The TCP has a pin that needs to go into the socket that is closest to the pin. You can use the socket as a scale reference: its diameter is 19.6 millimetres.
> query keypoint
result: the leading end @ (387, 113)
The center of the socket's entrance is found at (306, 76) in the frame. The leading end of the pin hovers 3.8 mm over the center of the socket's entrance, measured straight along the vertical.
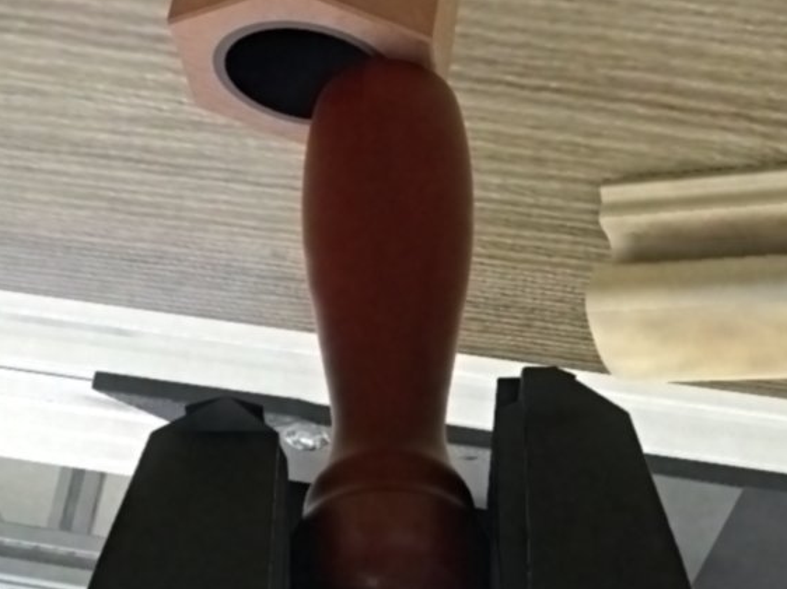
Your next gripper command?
Tilt the pin's rear end 6° to the left and 21° away from the viewer, pivoting on its leading end. Shift the pin 10 mm to the left and 1 mm away from the viewer. Then slide it straight in.
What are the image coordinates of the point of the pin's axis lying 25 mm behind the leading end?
(387, 262)
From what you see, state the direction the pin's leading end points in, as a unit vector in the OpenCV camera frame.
[0.04, -0.66, 0.75]
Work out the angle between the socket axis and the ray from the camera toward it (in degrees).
58
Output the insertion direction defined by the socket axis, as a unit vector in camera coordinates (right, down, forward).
[0.17, -0.87, 0.47]
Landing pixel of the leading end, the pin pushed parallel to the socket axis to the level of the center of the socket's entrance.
(391, 85)
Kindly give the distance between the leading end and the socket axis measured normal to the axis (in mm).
10
